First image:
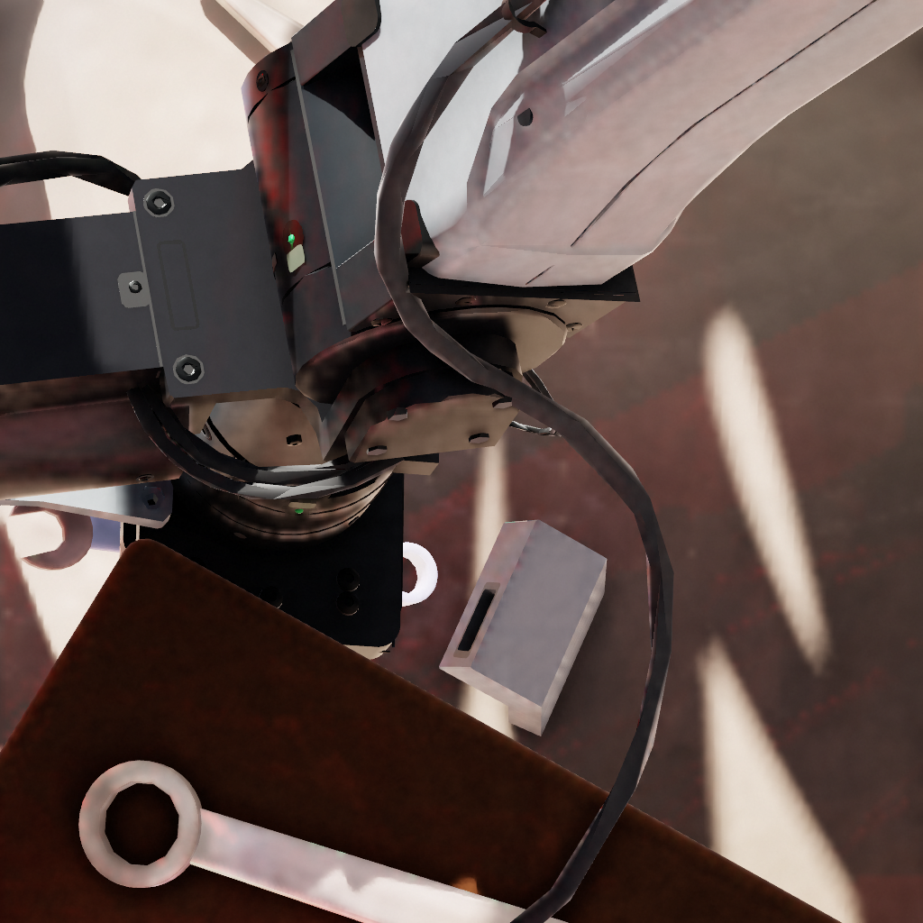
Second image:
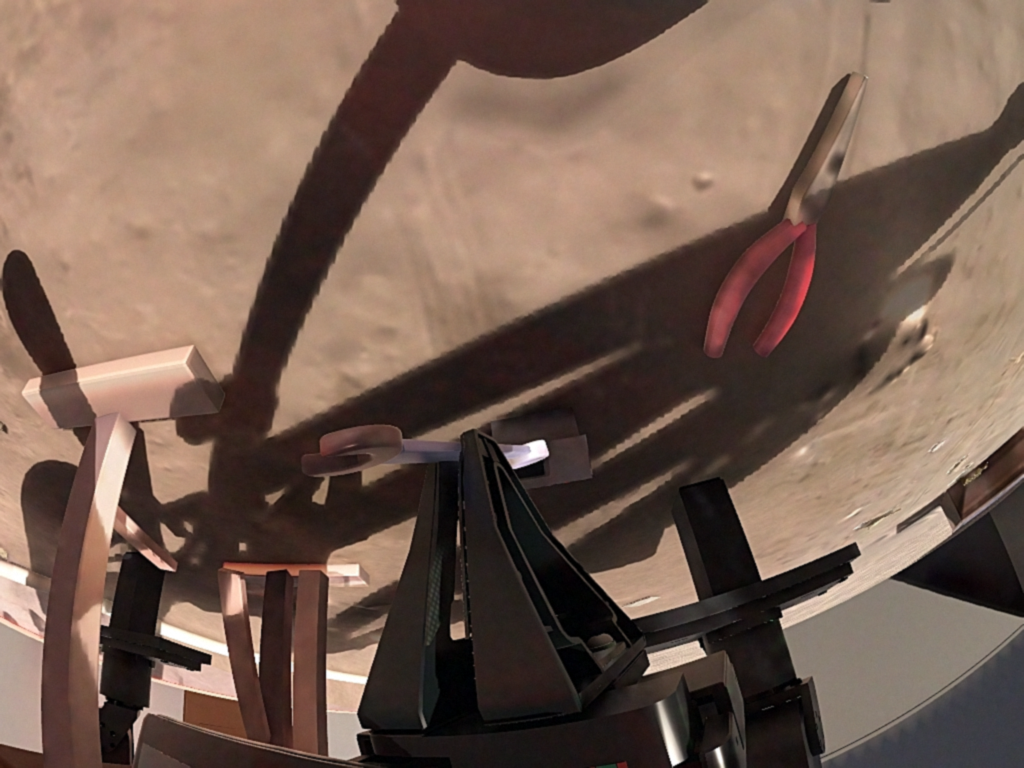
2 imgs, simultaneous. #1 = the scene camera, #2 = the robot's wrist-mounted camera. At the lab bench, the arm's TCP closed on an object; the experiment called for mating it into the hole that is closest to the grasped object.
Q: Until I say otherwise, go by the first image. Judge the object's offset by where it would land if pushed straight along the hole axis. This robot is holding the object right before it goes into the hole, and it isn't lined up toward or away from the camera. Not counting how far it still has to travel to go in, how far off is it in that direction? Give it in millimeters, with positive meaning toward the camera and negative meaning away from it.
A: -6.3 mm

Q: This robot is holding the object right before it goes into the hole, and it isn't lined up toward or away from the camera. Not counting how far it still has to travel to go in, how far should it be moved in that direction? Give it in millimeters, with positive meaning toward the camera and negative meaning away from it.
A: +6.3 mm

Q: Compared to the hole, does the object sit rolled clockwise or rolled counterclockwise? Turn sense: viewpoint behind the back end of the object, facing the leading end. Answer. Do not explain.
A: Counterclockwise

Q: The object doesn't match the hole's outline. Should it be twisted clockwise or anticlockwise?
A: clockwise

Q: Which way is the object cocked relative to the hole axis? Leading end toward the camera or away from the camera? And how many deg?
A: Away, 5.2°

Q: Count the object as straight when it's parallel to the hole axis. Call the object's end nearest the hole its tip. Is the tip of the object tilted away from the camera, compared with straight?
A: Yes

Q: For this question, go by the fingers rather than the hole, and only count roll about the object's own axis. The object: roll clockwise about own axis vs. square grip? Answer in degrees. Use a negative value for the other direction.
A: +1.3

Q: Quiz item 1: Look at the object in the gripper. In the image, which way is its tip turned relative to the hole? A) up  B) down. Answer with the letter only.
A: A

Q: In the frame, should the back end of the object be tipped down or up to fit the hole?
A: up
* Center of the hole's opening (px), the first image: [476, 619]
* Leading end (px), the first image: [433, 577]
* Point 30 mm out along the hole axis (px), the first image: [388, 570]
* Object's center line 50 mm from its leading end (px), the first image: [268, 556]
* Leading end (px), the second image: [534, 454]
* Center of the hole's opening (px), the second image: [524, 469]
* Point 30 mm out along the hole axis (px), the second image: [523, 467]
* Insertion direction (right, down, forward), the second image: [0.05, 0.21, 0.98]
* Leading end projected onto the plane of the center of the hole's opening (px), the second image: [534, 456]
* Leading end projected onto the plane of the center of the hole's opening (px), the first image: [476, 602]

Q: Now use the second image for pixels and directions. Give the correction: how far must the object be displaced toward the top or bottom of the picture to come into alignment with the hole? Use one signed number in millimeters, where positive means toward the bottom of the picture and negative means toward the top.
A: +6.0 mm

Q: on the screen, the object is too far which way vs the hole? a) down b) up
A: b
